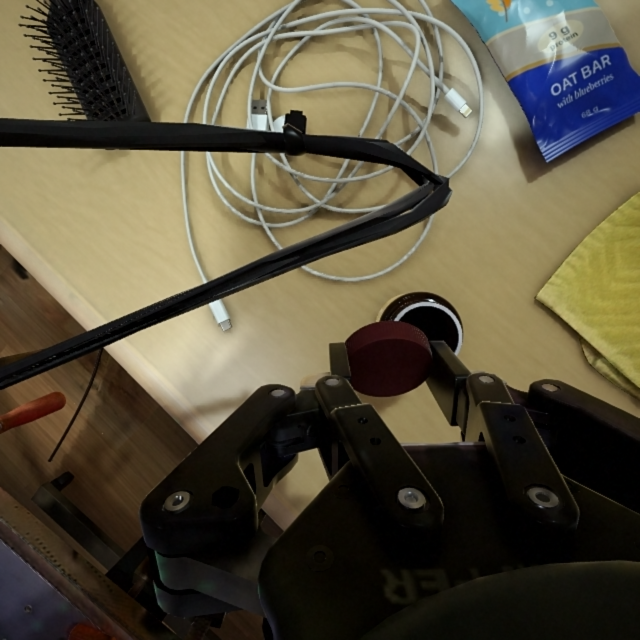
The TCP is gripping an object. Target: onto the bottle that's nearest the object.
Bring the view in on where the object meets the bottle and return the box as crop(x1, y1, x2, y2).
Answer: crop(270, 250, 510, 490)
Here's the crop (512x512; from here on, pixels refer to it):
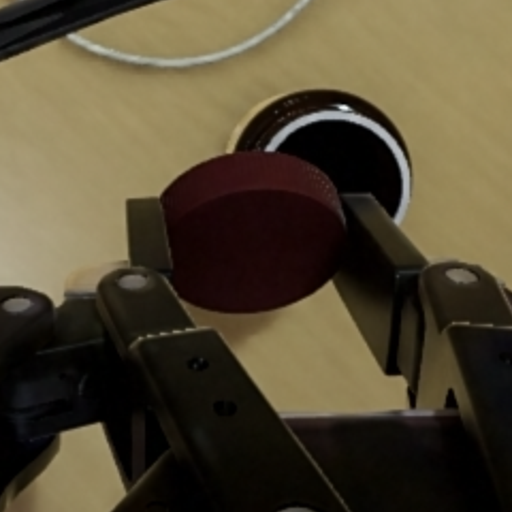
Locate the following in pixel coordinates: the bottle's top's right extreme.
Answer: x=412, y=187
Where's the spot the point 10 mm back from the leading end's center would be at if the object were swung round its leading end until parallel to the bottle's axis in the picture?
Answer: x=246, y=227
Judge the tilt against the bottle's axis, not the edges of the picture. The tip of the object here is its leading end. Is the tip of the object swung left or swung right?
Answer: It's swung left.
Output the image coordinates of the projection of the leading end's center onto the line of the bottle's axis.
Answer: x=341, y=193
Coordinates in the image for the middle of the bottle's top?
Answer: x=332, y=186
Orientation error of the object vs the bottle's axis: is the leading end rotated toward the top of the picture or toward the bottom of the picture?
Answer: Up
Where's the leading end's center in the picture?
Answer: x=244, y=220
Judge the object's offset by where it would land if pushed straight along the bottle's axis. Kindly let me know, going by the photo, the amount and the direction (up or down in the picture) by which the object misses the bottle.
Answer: Down, 6 mm
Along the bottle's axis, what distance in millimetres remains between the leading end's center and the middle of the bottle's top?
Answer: Hard to tell from nearly end-on: roughly 0 to 17 mm. A look from the side would help.
